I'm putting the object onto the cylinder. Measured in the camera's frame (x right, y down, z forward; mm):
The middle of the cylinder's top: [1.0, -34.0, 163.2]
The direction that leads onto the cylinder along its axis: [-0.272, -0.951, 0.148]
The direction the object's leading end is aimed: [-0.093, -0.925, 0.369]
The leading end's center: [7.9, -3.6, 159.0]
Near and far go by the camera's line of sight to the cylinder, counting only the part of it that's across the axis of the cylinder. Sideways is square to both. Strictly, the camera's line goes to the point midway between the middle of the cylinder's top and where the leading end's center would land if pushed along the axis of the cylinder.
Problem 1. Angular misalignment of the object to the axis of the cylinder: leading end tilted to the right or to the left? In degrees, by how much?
right, 8.7°
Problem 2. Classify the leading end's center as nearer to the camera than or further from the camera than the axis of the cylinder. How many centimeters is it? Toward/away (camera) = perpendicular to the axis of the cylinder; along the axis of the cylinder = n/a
further, 0.03 cm
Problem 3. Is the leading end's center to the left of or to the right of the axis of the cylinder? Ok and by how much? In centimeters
left, 0.18 cm
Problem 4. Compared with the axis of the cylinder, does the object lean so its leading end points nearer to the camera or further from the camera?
further
